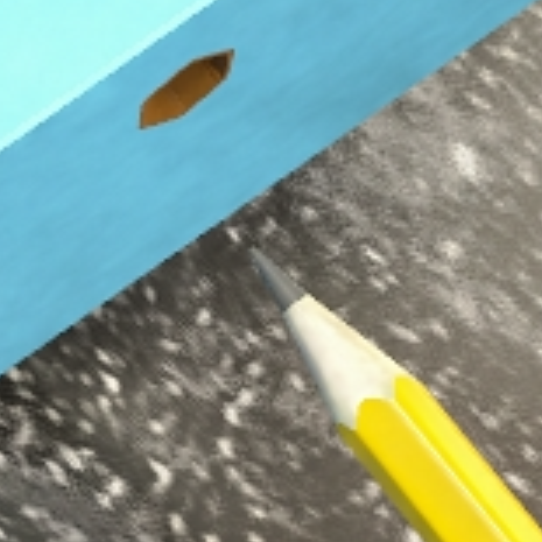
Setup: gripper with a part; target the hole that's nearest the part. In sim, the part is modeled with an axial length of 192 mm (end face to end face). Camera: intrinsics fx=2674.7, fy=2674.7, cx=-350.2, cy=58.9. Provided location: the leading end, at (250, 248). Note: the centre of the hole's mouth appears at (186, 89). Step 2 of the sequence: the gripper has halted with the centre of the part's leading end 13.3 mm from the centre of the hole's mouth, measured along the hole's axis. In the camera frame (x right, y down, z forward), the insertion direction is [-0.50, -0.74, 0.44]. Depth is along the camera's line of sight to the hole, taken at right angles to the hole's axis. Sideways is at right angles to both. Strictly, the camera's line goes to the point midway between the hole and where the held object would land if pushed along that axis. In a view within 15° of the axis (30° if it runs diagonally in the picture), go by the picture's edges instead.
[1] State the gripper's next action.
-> Swing the part's rear end 7° toward the viewer, pivoting on its leading end. Shift the part 3.7 mm to the right and 0.6 mm toward the viewer. Then guide it straight in.
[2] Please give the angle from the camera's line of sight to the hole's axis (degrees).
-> 71°
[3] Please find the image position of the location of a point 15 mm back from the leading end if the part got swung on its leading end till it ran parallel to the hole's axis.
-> (369, 402)
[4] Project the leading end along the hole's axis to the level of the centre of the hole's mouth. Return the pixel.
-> (150, 119)
